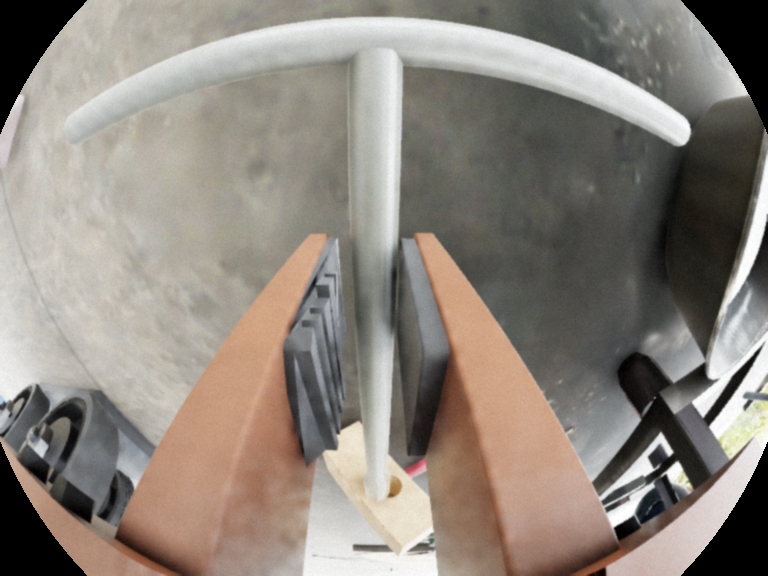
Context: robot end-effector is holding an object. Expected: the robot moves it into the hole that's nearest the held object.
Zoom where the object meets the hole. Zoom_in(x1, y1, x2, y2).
zoom_in(330, 430, 430, 530)
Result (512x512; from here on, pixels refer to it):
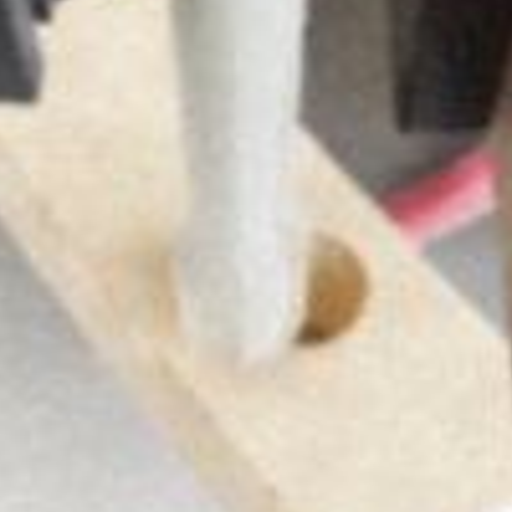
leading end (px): [241, 310]
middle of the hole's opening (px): [299, 286]
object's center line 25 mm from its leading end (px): [240, 240]
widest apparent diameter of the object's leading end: 123 px
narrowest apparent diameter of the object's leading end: 107 px
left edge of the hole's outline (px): [229, 286]
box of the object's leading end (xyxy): [180, 257, 303, 364]
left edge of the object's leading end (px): [180, 308]
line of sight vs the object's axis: 18.0°
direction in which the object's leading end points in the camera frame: [-0.01, 0.86, 0.52]
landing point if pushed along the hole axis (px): [242, 322]
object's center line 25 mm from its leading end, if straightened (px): [238, 232]
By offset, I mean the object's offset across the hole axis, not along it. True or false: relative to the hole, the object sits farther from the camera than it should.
False
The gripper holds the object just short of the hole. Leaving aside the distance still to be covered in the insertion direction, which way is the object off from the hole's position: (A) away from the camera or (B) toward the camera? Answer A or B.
B
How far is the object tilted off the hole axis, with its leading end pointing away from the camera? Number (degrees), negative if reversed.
+2.0
